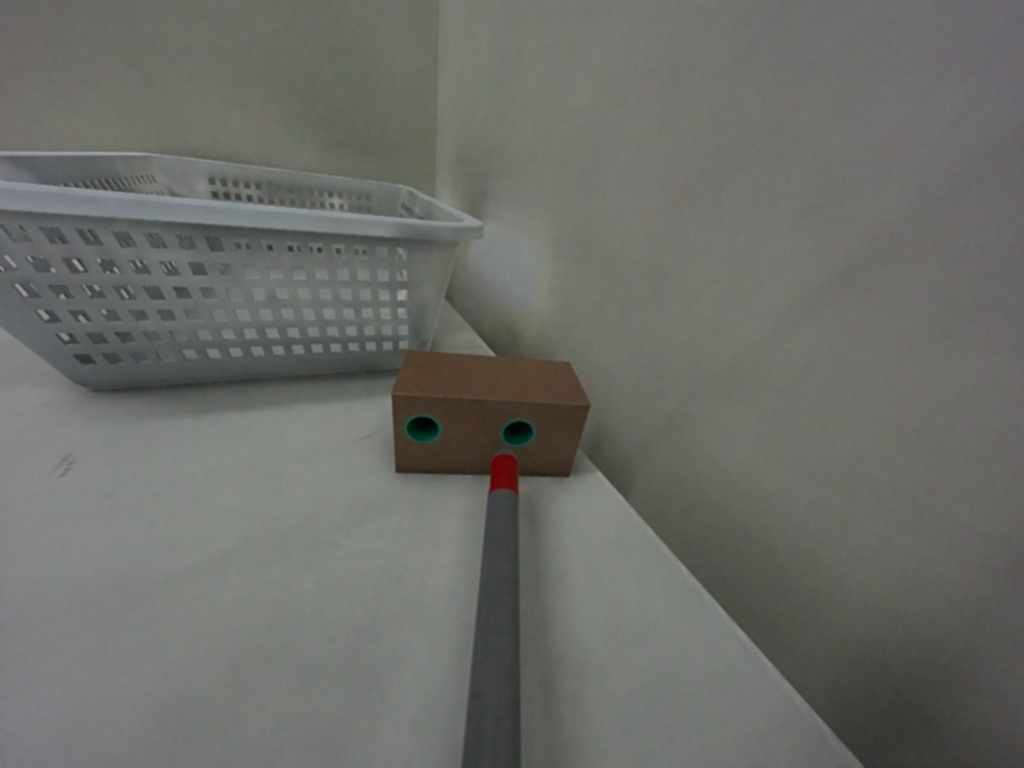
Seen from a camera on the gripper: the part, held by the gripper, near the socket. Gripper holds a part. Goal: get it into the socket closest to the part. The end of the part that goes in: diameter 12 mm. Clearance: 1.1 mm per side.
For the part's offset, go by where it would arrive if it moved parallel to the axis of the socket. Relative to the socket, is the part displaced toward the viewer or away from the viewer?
Toward the viewer
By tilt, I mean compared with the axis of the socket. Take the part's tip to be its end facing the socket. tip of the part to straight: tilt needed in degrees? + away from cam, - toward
-5°
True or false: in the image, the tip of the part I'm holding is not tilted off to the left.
True
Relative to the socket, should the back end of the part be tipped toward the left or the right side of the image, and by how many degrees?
Toward the right side, 6 degrees
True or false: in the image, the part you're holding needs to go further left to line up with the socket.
False
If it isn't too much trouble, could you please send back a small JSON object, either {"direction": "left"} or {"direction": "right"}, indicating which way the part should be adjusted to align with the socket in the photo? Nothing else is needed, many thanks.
{"direction": "right"}
